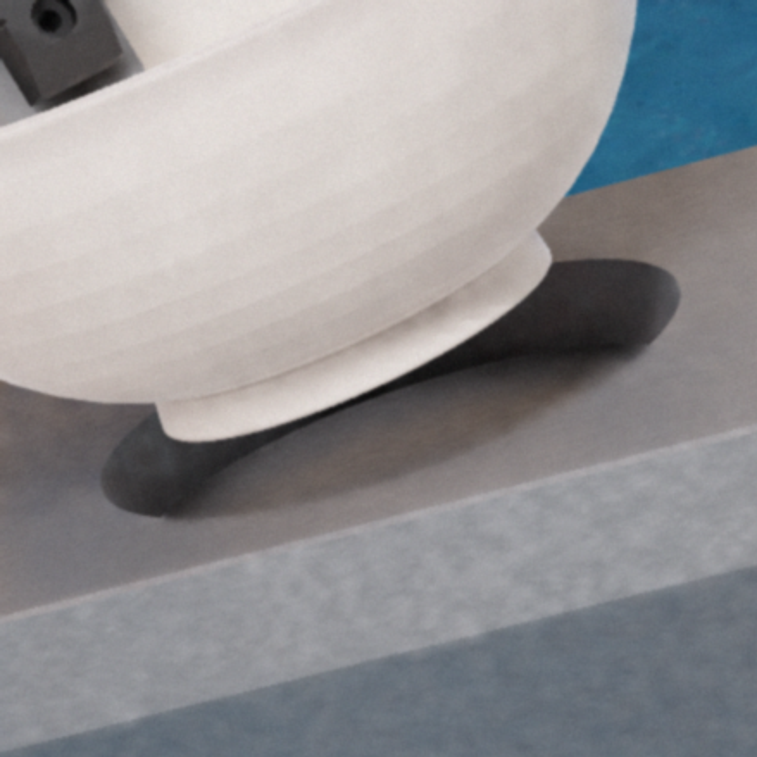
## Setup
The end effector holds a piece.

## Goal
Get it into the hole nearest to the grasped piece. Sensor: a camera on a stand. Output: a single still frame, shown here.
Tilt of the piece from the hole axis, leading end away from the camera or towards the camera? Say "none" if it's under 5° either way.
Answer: none

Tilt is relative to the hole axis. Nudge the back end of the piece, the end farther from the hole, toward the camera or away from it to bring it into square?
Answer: Toward the camera

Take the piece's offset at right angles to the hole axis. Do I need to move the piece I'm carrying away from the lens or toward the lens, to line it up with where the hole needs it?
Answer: I need to move it toward the lens.
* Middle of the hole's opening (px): x=391, y=383
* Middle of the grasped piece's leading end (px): x=359, y=342
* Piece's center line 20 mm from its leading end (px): x=297, y=206
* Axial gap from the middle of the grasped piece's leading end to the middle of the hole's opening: 4.9 mm
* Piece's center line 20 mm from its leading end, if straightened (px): x=311, y=203
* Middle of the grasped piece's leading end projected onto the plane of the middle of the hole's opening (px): x=370, y=376
